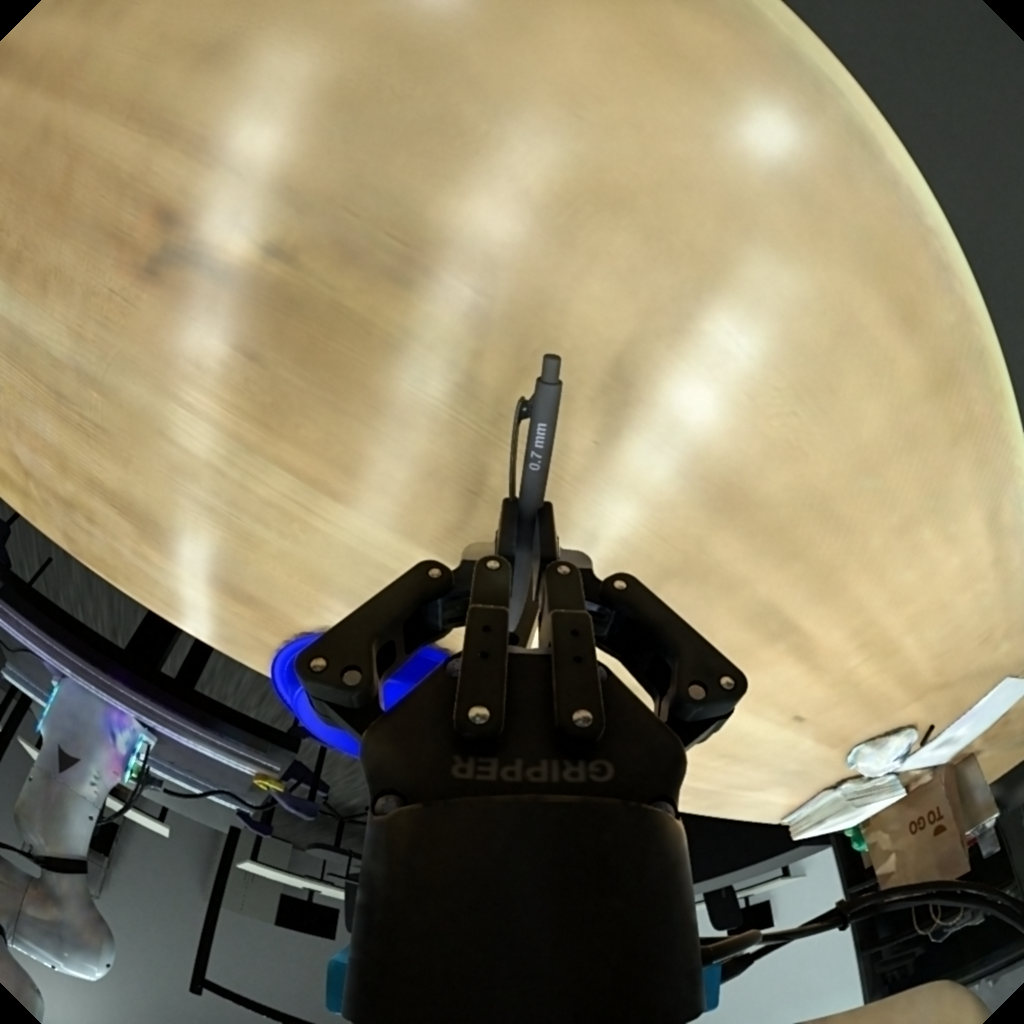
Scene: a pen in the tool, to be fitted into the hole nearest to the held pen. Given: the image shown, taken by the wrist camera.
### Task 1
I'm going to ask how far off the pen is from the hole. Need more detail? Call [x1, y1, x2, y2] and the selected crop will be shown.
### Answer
[450, 580, 550, 680]
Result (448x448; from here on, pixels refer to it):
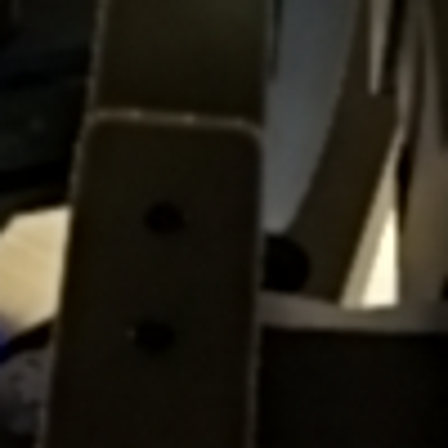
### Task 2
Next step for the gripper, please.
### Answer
It's lined up and straight, so push it straight in.
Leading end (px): (271, 219)
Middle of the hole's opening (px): (267, 266)
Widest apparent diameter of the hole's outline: 87 px
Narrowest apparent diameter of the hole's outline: 67 px
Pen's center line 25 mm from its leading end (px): (294, 64)
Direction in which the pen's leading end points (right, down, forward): [-0.09, 0.81, 0.58]
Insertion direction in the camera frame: [-0.09, 0.80, 0.59]
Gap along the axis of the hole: 7.8 mm
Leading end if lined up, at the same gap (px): (273, 223)
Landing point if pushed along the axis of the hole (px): (265, 262)
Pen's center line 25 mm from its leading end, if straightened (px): (293, 65)
